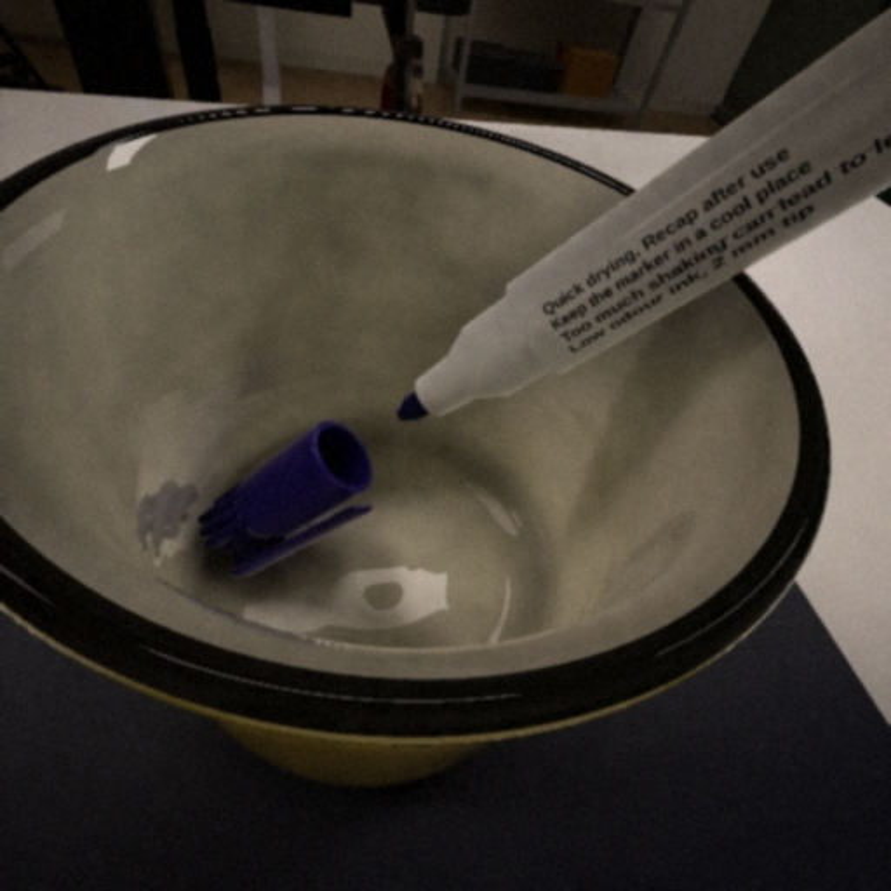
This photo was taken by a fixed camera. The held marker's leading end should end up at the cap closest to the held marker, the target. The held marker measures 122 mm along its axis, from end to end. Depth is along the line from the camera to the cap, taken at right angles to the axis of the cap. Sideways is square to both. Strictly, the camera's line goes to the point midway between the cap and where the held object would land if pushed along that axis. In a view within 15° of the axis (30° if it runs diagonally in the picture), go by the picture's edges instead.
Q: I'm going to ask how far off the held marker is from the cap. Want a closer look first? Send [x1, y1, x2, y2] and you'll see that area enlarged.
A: [220, 270, 520, 570]
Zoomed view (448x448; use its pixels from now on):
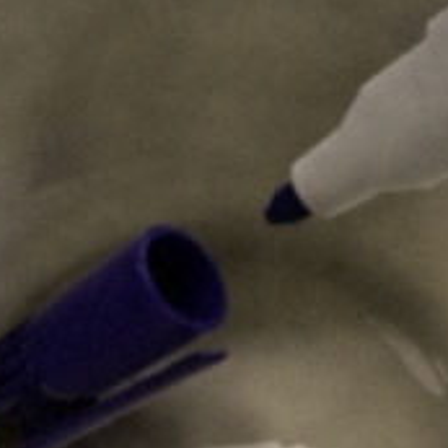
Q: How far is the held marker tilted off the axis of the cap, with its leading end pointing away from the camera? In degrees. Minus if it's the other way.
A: 6.0
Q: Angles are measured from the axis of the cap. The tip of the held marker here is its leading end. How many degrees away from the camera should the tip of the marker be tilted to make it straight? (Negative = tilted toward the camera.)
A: -6.0°
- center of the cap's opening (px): [186, 276]
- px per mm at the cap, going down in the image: 7.7
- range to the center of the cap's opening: 10.0 cm
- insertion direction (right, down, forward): [-0.78, 0.46, 0.43]
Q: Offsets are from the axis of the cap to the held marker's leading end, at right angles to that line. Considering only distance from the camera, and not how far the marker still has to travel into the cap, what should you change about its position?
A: Move it farther from the camera
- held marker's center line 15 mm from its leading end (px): [365, 156]
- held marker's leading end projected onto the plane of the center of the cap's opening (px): [168, 284]
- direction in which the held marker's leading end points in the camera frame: [-0.74, 0.42, 0.52]
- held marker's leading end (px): [267, 219]
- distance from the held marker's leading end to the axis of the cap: 4.0 mm
